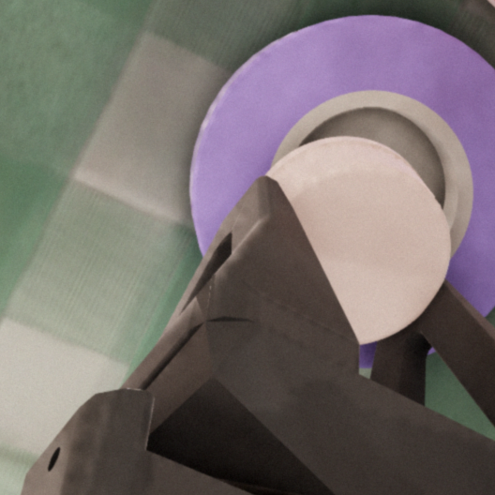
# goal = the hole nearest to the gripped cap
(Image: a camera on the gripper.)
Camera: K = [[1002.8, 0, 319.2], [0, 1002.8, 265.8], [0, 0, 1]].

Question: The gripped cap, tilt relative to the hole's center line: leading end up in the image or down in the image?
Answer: Up
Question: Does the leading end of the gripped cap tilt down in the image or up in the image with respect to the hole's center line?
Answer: Up
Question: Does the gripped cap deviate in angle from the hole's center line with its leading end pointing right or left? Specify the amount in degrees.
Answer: Left, 2.6°
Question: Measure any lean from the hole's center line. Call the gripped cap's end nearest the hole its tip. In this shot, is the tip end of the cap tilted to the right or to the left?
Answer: It's tilted to the left.
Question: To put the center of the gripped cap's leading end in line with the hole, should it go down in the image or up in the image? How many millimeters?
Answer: Up, 4.1 mm
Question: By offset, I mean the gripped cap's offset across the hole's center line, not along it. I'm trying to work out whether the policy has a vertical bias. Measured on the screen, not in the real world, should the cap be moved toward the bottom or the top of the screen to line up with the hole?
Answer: Top
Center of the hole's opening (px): (371, 197)
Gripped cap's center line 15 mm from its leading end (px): (355, 257)
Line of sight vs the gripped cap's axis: 24.6°
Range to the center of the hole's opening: 21.8 cm
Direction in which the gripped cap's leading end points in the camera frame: [-0.20, -0.39, 0.90]
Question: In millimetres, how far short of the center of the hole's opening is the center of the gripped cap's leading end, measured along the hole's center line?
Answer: Can't tell exactly when looking along the axis: about 0 to 22 mm. A look from the side would settle it.
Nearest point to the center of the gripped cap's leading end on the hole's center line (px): (386, 206)
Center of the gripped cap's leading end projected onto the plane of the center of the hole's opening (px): (326, 217)
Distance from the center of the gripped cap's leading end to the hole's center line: 10.7 mm
